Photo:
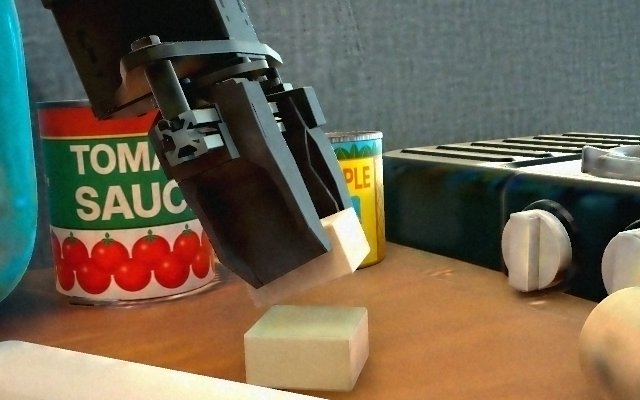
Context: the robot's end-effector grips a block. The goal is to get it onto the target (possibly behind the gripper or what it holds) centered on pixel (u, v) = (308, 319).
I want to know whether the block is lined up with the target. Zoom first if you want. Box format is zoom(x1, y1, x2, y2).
zoom(200, 170, 430, 400)
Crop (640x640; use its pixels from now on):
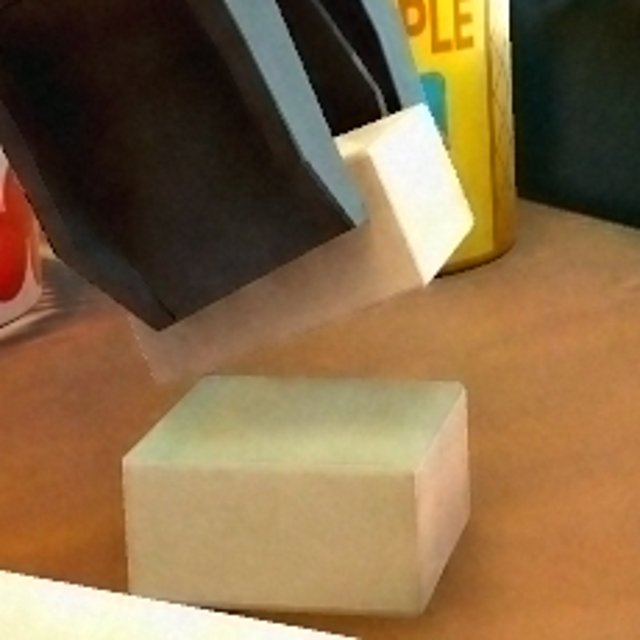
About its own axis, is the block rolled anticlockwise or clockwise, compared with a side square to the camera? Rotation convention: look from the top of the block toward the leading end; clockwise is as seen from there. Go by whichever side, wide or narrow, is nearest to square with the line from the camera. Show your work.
Across its leading end, its midline runs from [200, 352] to [455, 254]
Square to the camera, that would run from [193, 360] to [456, 247]
So it's rolled about 17° clockwise
Final answer: clockwise
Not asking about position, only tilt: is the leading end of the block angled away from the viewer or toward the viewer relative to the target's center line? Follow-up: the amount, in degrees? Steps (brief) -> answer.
If it were straight, the block would be seen about 76° from end-on
It's seen about 82° from end-on
Its top leans 82 - 76 = 6° away from the viewer, so its leading end points toward the viewer
Final answer: 6 degrees toward
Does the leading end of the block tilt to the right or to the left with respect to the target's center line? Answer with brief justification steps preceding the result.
Leading end at [325, 304]
10 mm back along its center line: [287, 215]
If it were straight, that would be at [321, 209]
The difference has a component of 34.0 px to the left
At about 9.71 px/mm, that's 34.0 / 9.71 = 3.5 mm
Its top leans asin(3.5 / 10) = 20° that way, so its leading end points to the right
Final answer: right
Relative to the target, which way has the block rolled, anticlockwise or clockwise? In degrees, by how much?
1 degree anticlockwise
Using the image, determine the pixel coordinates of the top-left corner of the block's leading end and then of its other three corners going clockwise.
[156, 392], [238, 316], [478, 223], [427, 289]
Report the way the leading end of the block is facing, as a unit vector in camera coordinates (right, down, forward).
[0.39, 0.92, 0.04]
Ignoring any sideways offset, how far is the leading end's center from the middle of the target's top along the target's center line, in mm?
11.4 mm
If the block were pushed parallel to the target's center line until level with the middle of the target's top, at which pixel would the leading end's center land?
[330, 410]
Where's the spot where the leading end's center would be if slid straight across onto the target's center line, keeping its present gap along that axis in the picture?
[295, 309]
